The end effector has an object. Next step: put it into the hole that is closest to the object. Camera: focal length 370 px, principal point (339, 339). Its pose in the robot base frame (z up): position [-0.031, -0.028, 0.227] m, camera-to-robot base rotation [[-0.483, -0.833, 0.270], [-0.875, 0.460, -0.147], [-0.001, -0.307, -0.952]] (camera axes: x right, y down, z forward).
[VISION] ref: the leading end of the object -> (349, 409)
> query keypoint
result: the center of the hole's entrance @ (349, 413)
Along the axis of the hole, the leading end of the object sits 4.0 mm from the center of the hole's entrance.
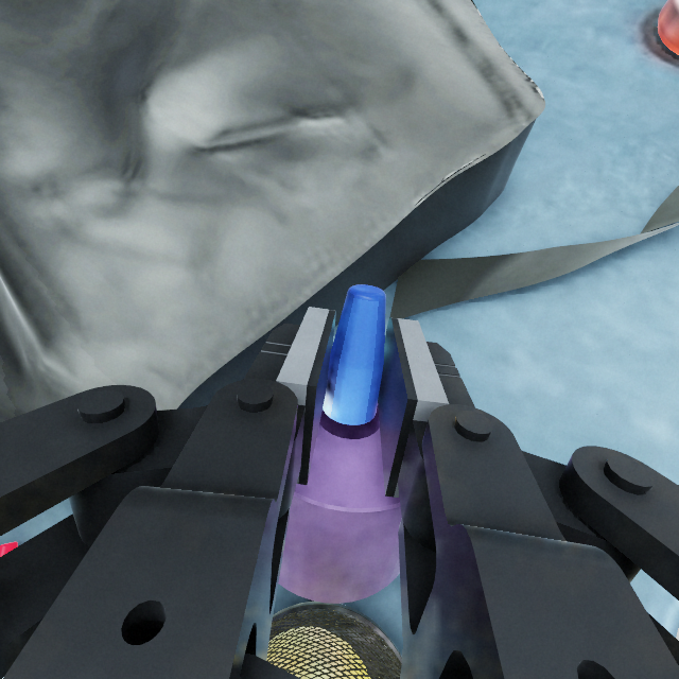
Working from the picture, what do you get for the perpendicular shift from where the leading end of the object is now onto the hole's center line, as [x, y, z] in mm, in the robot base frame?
[1.4, -1.4, -1.7]

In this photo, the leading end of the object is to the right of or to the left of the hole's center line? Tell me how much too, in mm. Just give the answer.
Left, 0.2 mm

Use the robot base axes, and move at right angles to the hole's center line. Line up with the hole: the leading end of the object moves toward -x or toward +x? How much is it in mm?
+x, 1.4 mm

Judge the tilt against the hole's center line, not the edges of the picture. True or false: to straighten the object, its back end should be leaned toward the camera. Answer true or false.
true

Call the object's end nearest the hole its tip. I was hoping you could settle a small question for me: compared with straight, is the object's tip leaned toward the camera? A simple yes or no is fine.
Yes

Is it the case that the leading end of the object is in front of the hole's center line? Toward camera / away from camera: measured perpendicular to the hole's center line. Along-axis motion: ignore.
Yes

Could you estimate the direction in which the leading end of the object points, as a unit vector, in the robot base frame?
[-0.58, 0.46, -0.67]
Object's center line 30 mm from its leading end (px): (365, 303)
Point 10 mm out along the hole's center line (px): (353, 386)
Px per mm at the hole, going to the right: 3.6
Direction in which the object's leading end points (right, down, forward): [-0.12, 0.90, 0.41]
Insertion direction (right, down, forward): [-0.12, 0.83, 0.54]
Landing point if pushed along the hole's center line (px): (347, 419)
